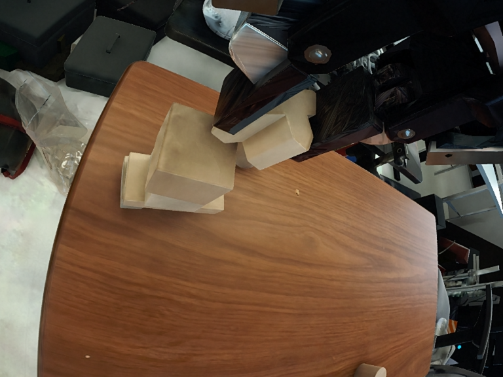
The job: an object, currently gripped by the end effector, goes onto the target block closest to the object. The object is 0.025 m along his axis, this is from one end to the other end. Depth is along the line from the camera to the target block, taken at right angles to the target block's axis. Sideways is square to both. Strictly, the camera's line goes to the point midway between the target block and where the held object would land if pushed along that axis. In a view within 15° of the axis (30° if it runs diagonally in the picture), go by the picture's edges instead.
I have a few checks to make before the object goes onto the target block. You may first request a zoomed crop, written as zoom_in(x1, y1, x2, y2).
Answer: zoom_in(100, 0, 350, 250)
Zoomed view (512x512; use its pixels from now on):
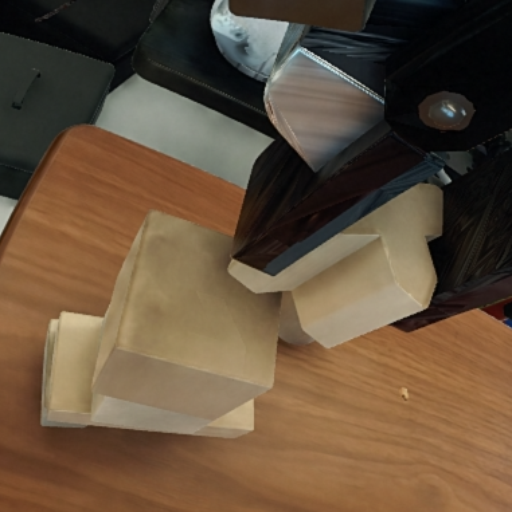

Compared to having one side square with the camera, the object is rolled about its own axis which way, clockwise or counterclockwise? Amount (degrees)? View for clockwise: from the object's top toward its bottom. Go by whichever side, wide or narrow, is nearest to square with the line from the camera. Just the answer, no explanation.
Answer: 21.1 deg counterclockwise

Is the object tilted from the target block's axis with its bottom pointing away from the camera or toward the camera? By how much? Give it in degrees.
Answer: 2.3 deg away

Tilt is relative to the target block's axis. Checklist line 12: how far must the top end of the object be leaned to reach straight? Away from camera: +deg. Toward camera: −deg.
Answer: 2.3°

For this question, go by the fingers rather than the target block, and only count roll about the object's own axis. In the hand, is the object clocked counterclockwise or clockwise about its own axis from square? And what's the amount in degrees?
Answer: 17.8 deg clockwise

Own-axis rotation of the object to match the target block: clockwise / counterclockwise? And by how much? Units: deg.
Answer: 19.8 deg counterclockwise

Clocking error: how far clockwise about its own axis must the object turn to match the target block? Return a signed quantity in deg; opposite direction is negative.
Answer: -19.8

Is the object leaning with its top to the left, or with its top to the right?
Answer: Top to the right

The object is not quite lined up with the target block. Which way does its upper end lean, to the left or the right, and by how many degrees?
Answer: To the right, 4.7°

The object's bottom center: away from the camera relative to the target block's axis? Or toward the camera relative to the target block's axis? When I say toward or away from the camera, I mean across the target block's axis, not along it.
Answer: away

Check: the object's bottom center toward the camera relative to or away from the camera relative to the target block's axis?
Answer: away
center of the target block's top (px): [209, 294]
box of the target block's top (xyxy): [113, 205, 288, 389]
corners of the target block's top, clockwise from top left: [149, 205], [288, 254], [275, 389], [113, 347]
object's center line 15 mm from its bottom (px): [354, 231]
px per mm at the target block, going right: 5.6
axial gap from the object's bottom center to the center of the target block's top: 7.2 mm
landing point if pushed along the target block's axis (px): [286, 280]
